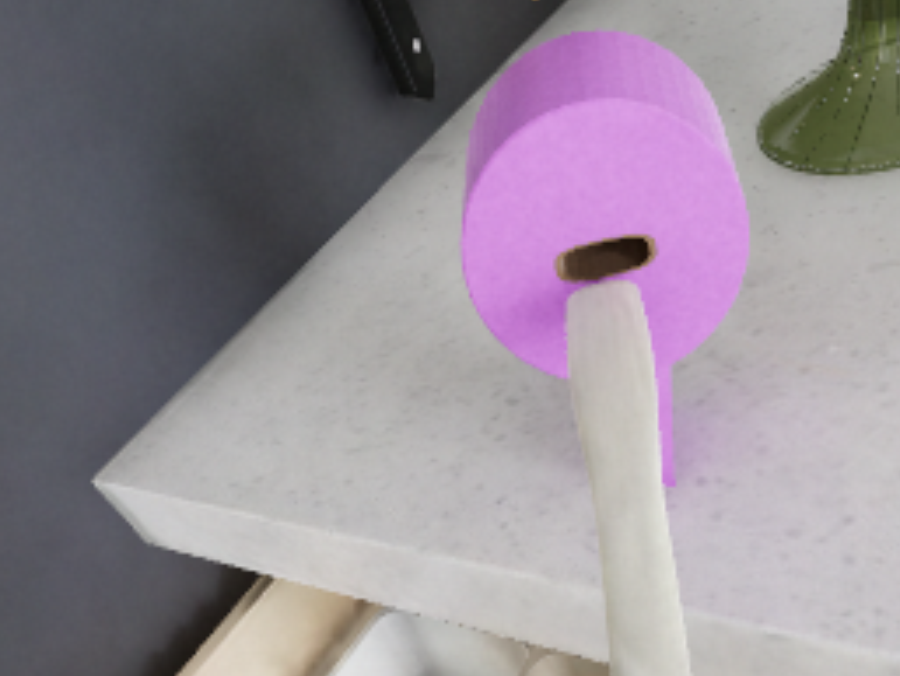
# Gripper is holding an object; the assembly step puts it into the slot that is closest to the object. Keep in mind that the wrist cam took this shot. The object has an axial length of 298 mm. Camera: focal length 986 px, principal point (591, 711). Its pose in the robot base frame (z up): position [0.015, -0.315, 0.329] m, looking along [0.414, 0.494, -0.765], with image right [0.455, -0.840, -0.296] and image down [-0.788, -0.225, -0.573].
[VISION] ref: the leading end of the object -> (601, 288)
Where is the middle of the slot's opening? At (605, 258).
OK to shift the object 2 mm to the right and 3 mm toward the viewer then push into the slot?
Not yet. Tilt the object's rear end 4° toward the viewer, pivoting on its leading end. Then make that move, and guide it straight in.
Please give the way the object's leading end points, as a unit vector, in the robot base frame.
[0.86, 0.51, 0.07]
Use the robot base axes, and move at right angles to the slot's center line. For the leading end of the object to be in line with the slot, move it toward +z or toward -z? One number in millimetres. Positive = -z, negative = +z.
-2
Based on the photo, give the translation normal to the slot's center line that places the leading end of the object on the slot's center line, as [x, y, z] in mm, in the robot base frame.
[1.2, -1.9, 2.4]
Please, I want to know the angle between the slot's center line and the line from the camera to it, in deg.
28
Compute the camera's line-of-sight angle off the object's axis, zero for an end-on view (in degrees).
33
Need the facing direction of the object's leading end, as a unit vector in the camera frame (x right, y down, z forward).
[-0.06, -0.83, 0.55]
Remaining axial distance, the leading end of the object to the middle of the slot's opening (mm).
9 mm
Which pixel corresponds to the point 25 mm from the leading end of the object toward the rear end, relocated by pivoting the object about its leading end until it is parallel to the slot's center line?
(607, 345)
